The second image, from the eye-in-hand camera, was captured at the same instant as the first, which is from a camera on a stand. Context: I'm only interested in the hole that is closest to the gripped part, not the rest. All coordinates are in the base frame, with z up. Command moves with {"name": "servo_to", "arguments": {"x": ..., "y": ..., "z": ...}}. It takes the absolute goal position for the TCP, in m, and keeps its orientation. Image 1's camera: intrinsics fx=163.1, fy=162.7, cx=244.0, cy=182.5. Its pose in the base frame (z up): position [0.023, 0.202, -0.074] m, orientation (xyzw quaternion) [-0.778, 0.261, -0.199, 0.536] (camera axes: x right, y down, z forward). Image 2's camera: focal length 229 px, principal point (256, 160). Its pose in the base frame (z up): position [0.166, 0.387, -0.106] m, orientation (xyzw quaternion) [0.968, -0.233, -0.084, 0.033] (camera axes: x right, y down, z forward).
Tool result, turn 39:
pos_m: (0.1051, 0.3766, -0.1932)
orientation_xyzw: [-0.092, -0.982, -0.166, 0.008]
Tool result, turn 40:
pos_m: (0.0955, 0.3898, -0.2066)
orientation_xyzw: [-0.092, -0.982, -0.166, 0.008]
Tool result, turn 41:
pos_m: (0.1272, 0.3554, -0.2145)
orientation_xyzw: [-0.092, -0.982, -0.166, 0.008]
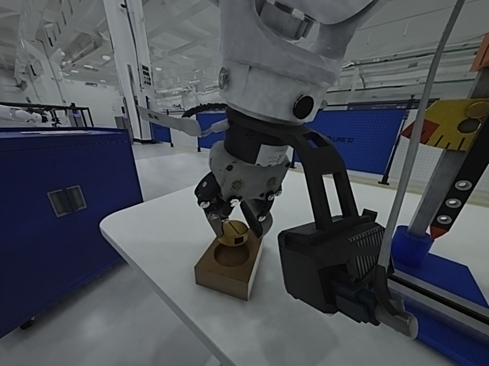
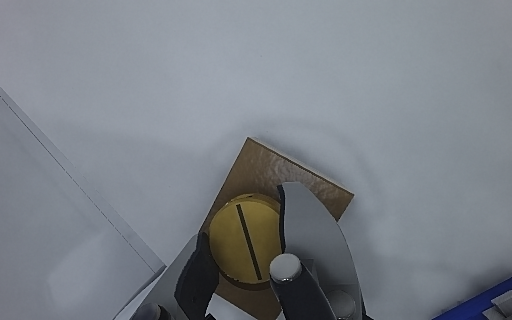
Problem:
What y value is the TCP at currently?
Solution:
0.3554 m
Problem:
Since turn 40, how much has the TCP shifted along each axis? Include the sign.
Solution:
(0.0317, -0.0344, -0.0079)
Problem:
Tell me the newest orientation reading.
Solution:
[-0.092, -0.982, -0.166, 0.008]
